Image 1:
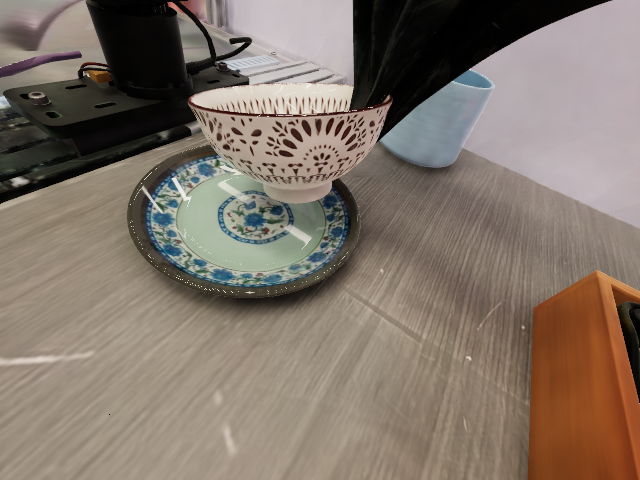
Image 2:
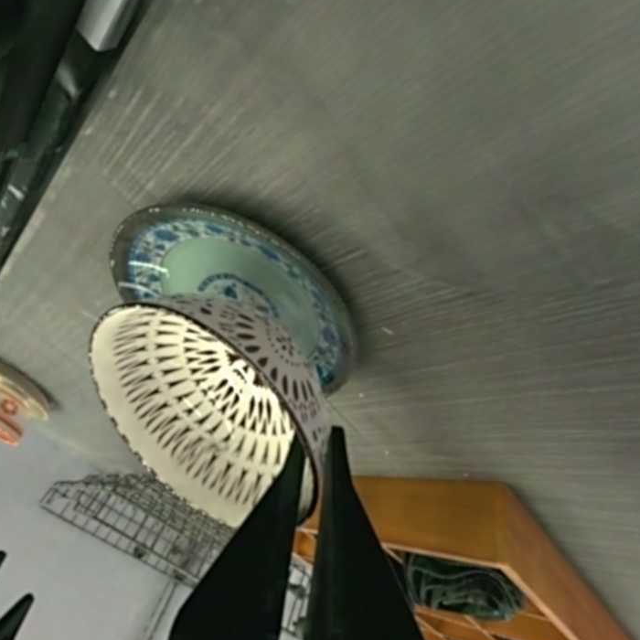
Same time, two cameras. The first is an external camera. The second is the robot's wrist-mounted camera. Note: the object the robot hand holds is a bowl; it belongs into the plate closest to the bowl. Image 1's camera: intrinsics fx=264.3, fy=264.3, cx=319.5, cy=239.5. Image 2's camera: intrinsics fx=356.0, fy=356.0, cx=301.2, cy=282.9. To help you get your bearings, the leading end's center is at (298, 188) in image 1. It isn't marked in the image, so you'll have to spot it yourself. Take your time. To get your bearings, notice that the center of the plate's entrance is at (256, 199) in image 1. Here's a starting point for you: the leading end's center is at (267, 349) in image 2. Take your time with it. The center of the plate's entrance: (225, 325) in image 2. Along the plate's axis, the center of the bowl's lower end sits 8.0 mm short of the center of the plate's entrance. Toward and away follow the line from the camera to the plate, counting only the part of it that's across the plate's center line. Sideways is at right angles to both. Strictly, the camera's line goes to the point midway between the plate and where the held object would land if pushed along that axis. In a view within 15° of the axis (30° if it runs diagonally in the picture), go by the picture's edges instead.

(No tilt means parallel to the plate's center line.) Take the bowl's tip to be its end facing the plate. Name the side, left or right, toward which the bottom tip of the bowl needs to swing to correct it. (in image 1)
left
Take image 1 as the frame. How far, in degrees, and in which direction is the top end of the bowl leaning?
10° to the left
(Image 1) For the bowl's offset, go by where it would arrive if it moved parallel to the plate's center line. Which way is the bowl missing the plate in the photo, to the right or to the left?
It's missing it to the right.
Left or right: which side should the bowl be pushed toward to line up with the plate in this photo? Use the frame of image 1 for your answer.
left
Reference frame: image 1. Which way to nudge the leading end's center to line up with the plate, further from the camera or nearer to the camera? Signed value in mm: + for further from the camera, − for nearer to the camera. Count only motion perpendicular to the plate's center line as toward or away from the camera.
-7.7
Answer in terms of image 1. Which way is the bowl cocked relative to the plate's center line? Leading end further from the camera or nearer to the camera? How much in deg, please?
12° nearer
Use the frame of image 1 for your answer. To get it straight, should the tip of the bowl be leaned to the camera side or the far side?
Lean it 12° to the far side.
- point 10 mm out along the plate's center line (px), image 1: (256, 187)
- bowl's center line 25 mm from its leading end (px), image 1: (296, 154)
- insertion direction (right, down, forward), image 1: [-0.19, 0.65, 0.73]
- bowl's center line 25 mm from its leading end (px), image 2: (239, 377)
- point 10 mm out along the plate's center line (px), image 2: (216, 338)
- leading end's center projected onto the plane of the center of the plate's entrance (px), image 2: (272, 338)
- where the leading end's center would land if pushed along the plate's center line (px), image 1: (296, 196)
